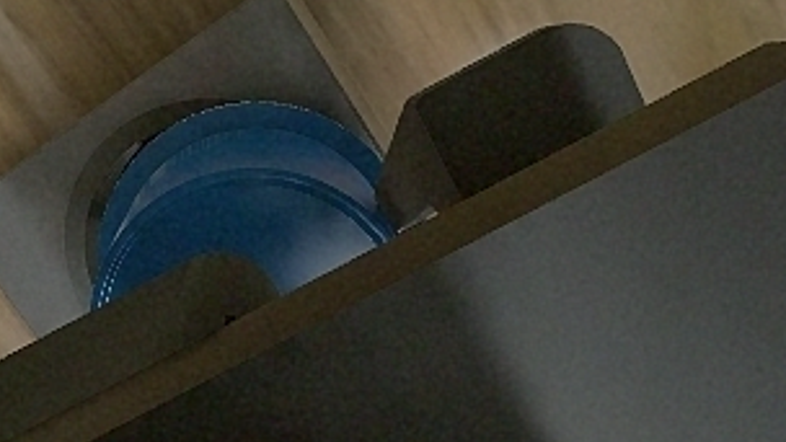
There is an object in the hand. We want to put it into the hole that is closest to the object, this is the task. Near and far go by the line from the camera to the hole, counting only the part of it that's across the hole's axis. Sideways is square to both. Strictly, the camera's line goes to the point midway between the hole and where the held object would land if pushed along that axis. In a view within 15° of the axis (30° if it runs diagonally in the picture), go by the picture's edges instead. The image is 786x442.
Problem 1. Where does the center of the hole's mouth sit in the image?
[218, 262]
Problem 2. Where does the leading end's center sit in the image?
[257, 256]
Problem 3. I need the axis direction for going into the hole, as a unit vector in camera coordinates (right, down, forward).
[0.17, -0.24, 0.96]
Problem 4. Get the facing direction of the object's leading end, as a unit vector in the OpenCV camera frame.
[-0.02, -0.14, 0.99]
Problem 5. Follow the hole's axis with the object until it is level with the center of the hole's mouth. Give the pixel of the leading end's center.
[265, 240]
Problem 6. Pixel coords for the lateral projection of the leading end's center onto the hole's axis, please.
[207, 279]
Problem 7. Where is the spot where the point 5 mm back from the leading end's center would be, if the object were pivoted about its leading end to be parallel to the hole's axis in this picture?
[253, 264]
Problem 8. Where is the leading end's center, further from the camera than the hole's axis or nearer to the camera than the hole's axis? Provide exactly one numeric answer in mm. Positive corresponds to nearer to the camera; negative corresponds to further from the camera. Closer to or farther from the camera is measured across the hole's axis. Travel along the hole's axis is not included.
13.4
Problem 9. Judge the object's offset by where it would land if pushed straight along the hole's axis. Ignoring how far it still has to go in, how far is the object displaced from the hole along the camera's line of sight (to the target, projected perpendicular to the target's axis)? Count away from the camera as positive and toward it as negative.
-13.4 mm
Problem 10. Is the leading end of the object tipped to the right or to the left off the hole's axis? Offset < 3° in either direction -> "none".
Left
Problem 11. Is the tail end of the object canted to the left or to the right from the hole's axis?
Right
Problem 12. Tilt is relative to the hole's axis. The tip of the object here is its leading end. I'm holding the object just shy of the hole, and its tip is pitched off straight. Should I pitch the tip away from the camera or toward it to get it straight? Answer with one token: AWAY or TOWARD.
TOWARD
